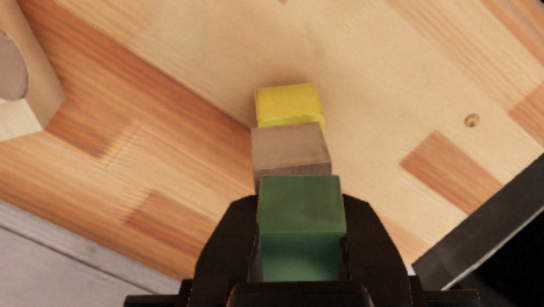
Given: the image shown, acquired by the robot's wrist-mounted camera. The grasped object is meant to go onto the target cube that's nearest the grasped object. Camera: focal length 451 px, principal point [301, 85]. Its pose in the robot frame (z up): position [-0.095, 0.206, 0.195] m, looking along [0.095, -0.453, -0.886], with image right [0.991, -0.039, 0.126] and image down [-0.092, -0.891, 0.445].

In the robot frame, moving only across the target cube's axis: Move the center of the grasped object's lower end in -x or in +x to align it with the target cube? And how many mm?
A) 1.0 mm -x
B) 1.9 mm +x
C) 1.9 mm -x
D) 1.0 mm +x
C
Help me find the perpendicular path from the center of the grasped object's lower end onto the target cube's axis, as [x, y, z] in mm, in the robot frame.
[-1.9, 0.4, 0.0]
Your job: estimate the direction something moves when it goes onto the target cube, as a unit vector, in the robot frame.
[0.00, 0.00, -1.00]
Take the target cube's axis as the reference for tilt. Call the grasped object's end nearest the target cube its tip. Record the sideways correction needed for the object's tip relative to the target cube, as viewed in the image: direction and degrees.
Left, 7°
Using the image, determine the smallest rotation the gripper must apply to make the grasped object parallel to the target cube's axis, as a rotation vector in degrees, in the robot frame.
[-1, 7, 0]
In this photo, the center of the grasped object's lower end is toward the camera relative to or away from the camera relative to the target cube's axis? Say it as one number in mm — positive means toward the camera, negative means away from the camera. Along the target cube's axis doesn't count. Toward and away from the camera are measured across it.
-0.6
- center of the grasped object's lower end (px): [300, 203]
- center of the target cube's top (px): [294, 196]
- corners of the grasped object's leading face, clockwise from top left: [261, 173], [340, 173], [337, 231], [264, 232]
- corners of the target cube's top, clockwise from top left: [252, 170], [332, 161], [333, 220], [258, 229]
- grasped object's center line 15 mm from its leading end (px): [300, 234]
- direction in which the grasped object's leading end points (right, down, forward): [0.00, -0.47, 0.88]
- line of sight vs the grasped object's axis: 43°
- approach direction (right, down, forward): [-0.13, -0.45, 0.89]
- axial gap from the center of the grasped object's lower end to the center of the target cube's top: 4.0 mm
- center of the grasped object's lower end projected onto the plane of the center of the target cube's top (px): [299, 196]
